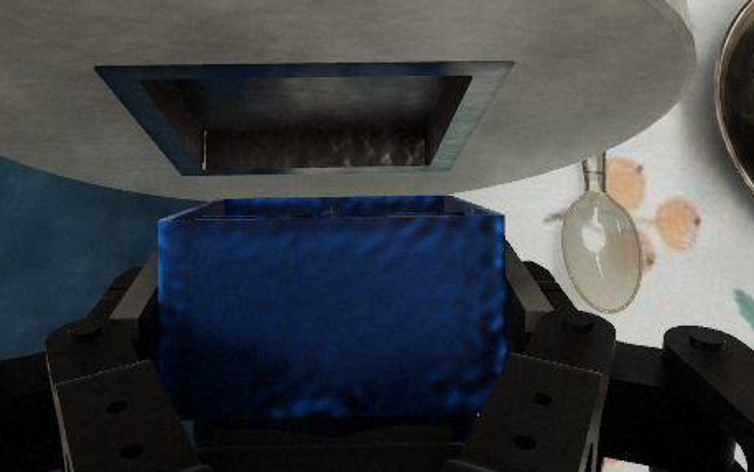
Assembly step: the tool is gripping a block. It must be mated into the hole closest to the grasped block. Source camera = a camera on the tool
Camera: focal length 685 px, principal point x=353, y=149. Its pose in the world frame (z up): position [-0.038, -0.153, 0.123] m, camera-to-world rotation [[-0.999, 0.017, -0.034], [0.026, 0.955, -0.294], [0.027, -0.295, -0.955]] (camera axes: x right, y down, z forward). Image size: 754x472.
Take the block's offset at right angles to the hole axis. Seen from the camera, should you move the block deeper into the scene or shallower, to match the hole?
Deeper
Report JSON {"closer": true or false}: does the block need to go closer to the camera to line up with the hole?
{"closer": false}
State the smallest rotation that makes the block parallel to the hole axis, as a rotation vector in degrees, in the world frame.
[17, 0, 0]
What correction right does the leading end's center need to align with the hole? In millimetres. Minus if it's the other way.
-4.7
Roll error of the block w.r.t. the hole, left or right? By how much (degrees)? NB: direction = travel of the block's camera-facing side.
0.7° left
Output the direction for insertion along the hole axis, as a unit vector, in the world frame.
[0.00, -1.00, 0.00]
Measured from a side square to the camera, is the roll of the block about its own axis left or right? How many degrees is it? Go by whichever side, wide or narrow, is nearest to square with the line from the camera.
0.5° left
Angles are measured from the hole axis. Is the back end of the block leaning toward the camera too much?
No
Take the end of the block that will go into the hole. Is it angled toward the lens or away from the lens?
Toward the lens
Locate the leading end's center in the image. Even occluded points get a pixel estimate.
x=333, y=205
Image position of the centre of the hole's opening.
x=312, y=131
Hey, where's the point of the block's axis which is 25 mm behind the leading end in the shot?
x=335, y=315
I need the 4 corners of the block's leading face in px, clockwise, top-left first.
x=155, y=221, x=218, y=198, x=450, y=194, x=506, y=215
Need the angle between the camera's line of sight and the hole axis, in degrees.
71.3
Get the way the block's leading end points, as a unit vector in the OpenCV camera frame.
[-0.02, -1.00, 0.01]
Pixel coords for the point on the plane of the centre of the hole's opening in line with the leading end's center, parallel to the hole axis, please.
x=332, y=126
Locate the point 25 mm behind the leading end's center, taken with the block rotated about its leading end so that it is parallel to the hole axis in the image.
x=335, y=318
